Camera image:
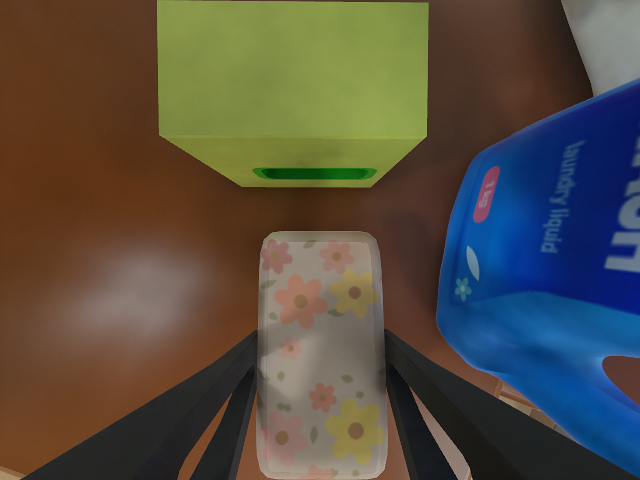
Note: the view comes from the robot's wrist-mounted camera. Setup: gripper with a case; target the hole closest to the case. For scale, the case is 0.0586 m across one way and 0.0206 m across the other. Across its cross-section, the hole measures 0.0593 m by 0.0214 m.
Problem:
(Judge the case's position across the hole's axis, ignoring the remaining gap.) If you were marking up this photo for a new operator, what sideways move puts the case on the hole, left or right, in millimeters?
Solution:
Left, 2.5 mm
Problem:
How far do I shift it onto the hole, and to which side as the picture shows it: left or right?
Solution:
2.5 mm to the left
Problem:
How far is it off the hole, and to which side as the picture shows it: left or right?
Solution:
2.5 mm to the right
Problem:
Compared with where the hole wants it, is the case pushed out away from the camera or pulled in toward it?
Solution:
Pulled in
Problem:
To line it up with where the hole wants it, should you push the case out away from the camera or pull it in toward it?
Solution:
Push out
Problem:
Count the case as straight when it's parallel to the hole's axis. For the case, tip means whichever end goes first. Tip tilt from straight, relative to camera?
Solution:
7° away from the camera.
